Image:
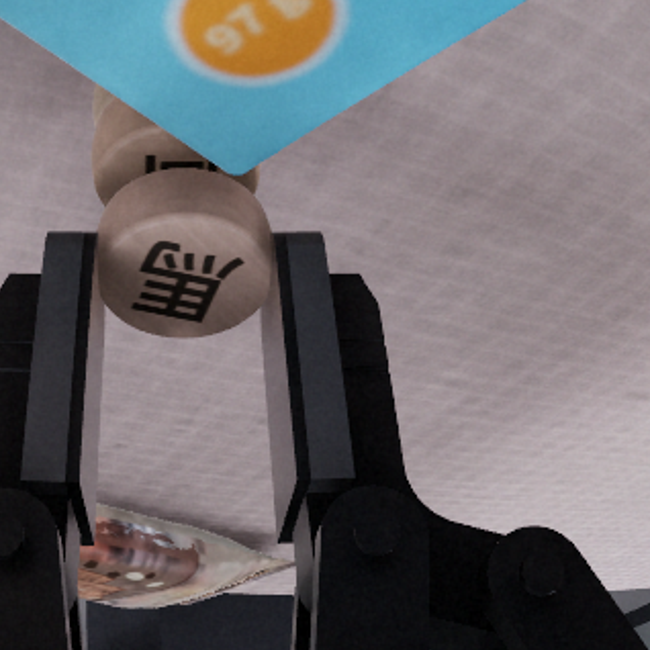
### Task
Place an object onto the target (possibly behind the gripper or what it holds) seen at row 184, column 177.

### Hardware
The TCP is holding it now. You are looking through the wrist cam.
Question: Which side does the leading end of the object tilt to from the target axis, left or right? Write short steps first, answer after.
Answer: Leading end at (183, 230)
10 mm back along its center line: (184, 280)
If it were straight, that would be at (186, 288)
The difference has a component of 2.0 px left
At about 7.33 px/mm, that's 2.0 / 7.33 = 0.3 mm
Its tail end leans asin(0.3 / 10) = 2° that way, so its leading end points right
So: right

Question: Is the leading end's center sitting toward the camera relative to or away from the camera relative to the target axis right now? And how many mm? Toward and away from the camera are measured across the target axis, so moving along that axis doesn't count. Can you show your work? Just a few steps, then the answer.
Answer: Leading end at (183, 230), target at (177, 184)
Gap along the axis ≈ 6.5 mm
Pushed straight on, it lands at (181, 195)
Its miss has a component of 11.6 px away from the camera
Scale that way ≈ 4.41 px/mm
Offset = 11.6 / 4.41 = 2.6 mm
So: 2.6 mm away

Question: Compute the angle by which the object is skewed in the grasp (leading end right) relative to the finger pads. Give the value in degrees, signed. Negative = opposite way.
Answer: 0

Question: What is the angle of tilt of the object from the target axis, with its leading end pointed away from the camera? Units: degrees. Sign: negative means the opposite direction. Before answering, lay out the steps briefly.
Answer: Leading end at (183, 230)
10 mm back along its center line: (184, 280)
If it were straight, that would be at (186, 288)
The difference has a component of 6.7 px toward the camera
At about 4.15 px/mm, that's 6.7 / 4.15 = 1.6 mm
Its tail end leans asin(1.6 / 10) = 9° that way, so its leading end points away from the camera
So: 9
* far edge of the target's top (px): (180, 235)
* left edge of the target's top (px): (93, 189)
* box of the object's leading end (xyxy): [98, 163, 268, 289]
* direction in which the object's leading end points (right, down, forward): [-0.05, -0.69, 0.72]
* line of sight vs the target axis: 49°
